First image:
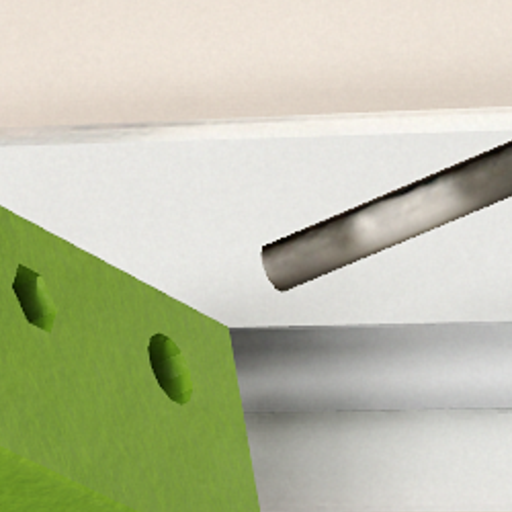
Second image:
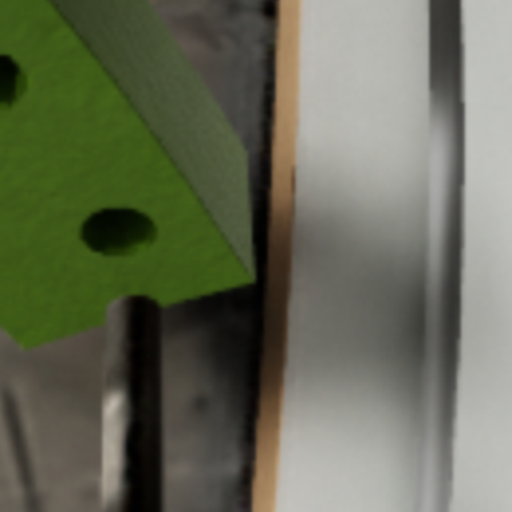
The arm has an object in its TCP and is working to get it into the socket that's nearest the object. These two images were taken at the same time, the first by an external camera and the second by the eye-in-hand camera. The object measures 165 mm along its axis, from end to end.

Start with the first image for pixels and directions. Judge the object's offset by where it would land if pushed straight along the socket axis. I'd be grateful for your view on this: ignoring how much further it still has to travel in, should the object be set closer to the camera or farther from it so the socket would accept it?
farther
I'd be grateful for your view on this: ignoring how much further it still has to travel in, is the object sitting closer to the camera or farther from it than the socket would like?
closer
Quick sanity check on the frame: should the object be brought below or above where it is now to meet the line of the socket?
Below
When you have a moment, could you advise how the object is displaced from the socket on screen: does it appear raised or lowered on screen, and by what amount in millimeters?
Raised, 6.5 mm
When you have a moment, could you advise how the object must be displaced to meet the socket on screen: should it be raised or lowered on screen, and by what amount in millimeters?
Lowered, 6.5 mm
